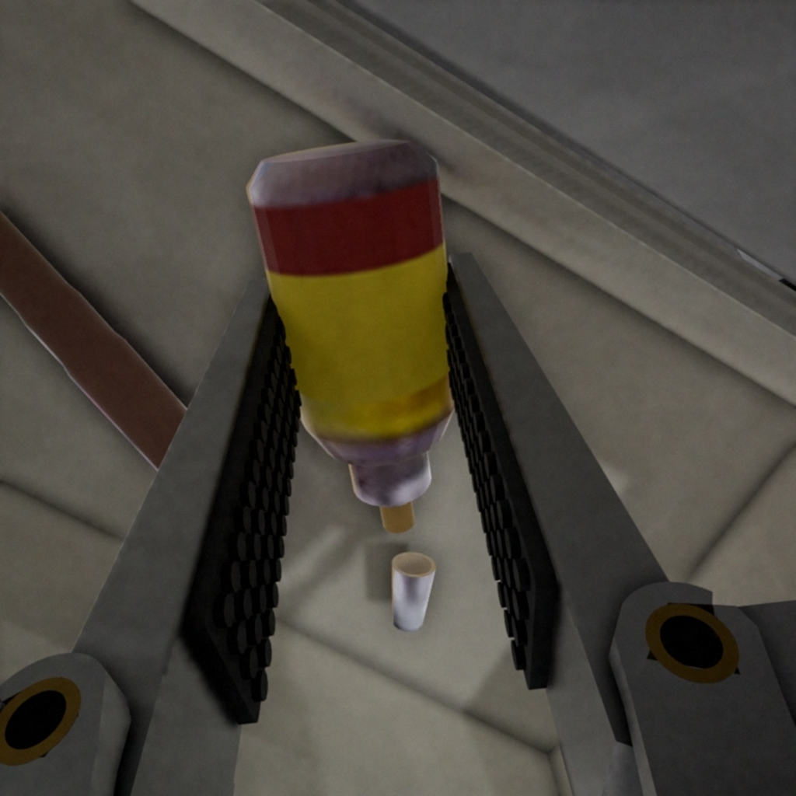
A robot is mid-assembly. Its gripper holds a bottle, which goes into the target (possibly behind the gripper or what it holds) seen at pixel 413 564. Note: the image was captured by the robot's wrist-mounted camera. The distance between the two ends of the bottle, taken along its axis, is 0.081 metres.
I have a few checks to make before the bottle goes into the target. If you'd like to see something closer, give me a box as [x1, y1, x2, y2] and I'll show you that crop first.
[260, 390, 510, 640]
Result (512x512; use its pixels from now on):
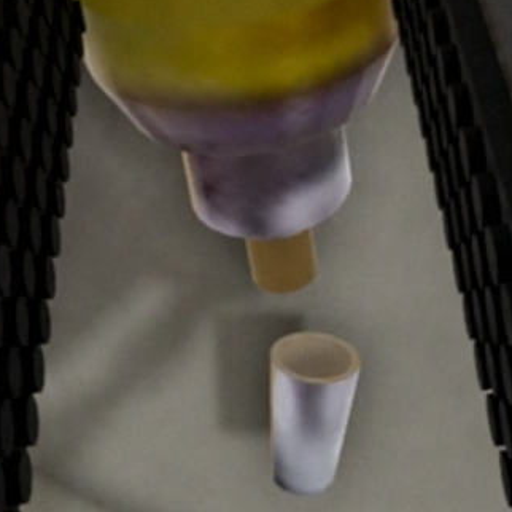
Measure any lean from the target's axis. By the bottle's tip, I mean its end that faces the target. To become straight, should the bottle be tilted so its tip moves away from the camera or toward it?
It should be tilted so its tip moves toward the camera.
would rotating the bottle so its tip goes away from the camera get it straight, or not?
no
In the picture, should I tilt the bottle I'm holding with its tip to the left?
Yes
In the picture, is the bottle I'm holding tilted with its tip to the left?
No
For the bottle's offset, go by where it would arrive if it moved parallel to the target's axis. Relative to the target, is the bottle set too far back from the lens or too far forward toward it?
Too far forward toward the lens, 2.4 mm.
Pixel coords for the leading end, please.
(285, 271)
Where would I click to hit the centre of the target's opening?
(315, 357)
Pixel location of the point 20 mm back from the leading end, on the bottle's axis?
(261, 123)
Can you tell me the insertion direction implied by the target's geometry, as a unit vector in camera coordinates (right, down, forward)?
[-0.09, 0.95, 0.28]
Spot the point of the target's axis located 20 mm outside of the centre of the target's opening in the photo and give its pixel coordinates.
(332, 202)
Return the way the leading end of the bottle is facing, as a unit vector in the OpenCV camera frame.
[0.13, 0.88, 0.46]
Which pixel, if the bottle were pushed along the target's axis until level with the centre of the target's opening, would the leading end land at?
(275, 363)
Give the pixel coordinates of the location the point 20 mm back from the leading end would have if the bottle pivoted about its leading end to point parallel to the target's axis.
(301, 106)
